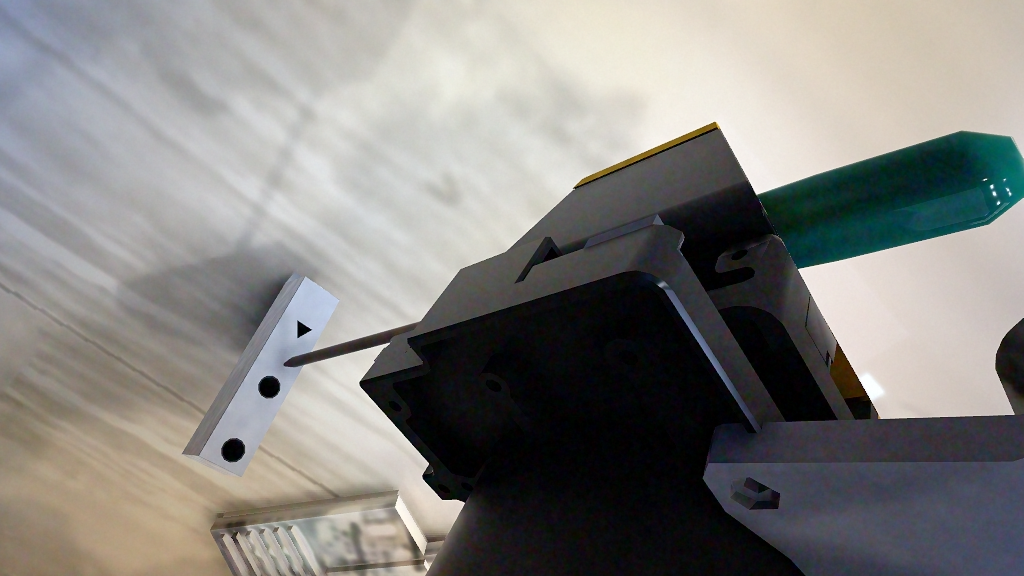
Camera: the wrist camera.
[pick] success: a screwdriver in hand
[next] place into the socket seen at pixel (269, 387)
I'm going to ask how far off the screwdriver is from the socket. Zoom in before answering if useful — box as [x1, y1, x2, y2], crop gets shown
[230, 310, 350, 430]
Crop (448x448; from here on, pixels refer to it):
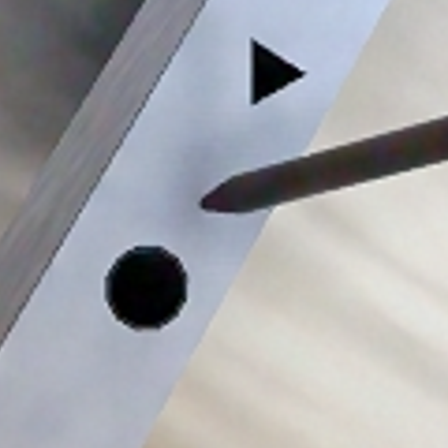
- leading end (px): (202, 204)
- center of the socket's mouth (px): (147, 287)
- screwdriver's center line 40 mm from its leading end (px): (376, 157)
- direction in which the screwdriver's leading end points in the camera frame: [-0.72, 0.21, 0.66]
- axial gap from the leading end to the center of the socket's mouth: 1.2 mm
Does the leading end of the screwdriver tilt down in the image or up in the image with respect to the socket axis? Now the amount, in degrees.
down, 3°
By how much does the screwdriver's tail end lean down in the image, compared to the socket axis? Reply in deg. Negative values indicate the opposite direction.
-3
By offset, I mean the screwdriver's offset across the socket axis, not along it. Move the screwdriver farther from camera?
No
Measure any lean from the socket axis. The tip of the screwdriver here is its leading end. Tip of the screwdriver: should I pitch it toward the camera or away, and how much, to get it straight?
Away, 6°
